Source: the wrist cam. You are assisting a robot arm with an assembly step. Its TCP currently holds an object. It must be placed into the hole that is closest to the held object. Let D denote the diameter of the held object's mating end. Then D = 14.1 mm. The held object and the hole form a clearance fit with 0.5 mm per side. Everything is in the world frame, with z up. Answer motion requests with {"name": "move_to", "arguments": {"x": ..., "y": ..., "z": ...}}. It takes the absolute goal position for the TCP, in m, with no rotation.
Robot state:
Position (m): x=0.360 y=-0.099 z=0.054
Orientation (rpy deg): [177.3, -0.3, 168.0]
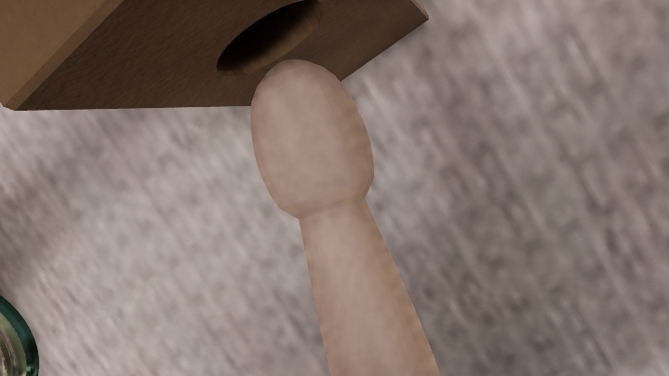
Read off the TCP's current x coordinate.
0.360
